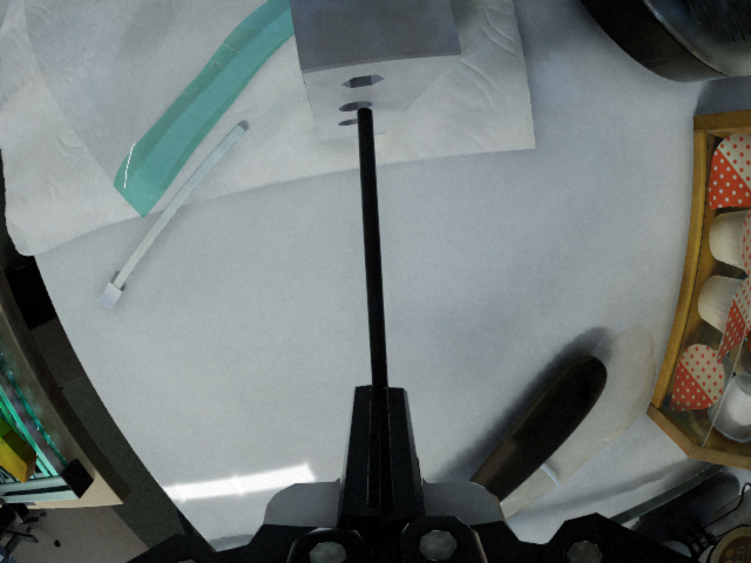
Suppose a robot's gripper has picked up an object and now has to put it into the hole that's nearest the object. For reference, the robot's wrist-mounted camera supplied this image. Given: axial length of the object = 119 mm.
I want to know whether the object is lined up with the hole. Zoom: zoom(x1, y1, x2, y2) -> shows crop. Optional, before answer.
zoom(260, 30, 440, 210)
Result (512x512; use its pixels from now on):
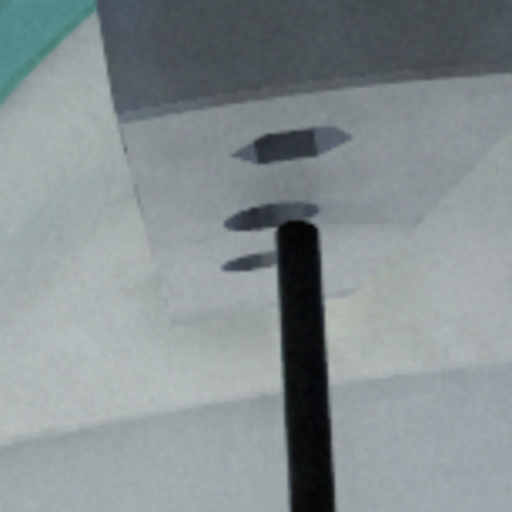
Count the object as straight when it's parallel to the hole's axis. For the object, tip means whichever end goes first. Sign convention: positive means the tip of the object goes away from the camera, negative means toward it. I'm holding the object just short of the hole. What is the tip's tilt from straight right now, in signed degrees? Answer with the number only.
14
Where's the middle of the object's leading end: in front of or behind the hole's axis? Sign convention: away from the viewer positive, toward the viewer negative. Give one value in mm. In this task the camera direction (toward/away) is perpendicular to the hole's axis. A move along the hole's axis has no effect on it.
0
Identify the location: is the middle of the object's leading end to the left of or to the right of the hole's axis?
right
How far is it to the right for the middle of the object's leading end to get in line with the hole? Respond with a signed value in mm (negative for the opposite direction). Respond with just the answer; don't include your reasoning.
-2
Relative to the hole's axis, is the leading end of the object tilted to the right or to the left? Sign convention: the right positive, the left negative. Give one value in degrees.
7
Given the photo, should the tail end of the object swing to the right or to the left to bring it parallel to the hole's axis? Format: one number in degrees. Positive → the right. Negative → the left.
7
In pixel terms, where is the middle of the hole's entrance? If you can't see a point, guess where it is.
(272, 216)
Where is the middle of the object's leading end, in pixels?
(297, 233)
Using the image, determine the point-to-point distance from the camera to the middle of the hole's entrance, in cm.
9.0 cm
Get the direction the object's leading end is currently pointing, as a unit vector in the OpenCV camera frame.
[-0.06, -1.00, -0.02]
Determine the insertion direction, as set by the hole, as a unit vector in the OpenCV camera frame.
[-0.18, -0.95, -0.25]
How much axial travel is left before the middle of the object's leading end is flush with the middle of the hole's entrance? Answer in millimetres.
2 mm
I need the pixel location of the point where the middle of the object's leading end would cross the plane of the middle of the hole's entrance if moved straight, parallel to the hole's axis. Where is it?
(293, 213)
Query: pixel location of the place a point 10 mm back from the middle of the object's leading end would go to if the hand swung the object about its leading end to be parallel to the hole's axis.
(319, 351)
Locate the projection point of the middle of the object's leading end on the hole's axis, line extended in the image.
(276, 236)
